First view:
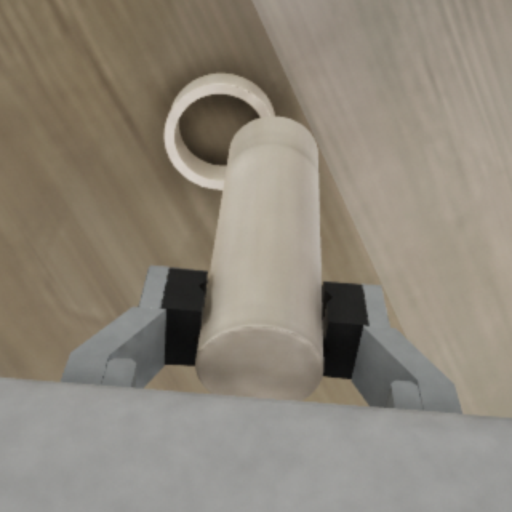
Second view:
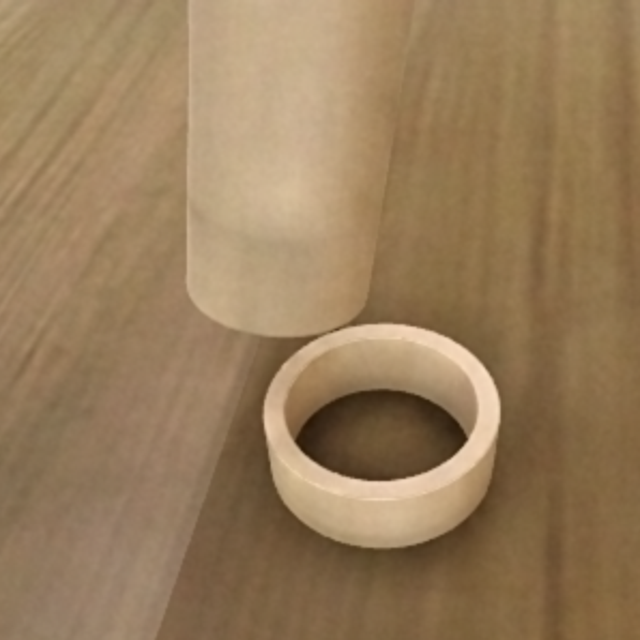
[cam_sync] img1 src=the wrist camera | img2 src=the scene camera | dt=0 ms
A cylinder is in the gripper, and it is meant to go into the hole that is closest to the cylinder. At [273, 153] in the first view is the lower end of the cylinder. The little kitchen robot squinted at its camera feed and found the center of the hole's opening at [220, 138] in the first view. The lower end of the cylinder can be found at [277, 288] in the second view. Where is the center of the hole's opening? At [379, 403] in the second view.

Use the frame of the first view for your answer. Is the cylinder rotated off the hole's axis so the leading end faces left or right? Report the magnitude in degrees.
1° right
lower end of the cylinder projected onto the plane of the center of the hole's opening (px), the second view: [287, 366]
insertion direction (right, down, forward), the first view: [0.00, -0.38, 0.93]
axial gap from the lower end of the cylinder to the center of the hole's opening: 18 mm
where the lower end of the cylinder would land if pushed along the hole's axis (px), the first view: [273, 134]
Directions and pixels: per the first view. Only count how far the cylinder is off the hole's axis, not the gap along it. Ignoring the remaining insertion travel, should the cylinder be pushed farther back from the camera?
Yes.
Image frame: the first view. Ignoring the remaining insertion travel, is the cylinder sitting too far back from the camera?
No.
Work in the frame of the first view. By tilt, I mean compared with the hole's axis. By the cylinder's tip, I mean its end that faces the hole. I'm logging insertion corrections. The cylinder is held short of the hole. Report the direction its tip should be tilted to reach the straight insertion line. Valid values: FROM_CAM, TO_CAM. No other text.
FROM_CAM
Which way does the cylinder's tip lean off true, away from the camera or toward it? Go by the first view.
Toward
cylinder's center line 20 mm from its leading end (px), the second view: [285, 173]
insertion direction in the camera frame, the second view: [0.08, 0.64, 0.76]
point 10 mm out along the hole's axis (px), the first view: [218, 148]
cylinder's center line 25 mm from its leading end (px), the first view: [271, 199]
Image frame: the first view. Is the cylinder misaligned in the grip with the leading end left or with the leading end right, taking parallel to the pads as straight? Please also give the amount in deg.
1° right
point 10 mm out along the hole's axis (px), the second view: [379, 362]
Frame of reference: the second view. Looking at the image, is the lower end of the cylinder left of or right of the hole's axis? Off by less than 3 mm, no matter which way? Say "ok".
left
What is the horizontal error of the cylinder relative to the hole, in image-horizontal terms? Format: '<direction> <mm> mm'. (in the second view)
left 16 mm
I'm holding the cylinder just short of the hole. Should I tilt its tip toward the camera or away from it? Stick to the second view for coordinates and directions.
Away from the camera.
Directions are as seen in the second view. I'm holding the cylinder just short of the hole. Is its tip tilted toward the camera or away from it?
Toward the camera.
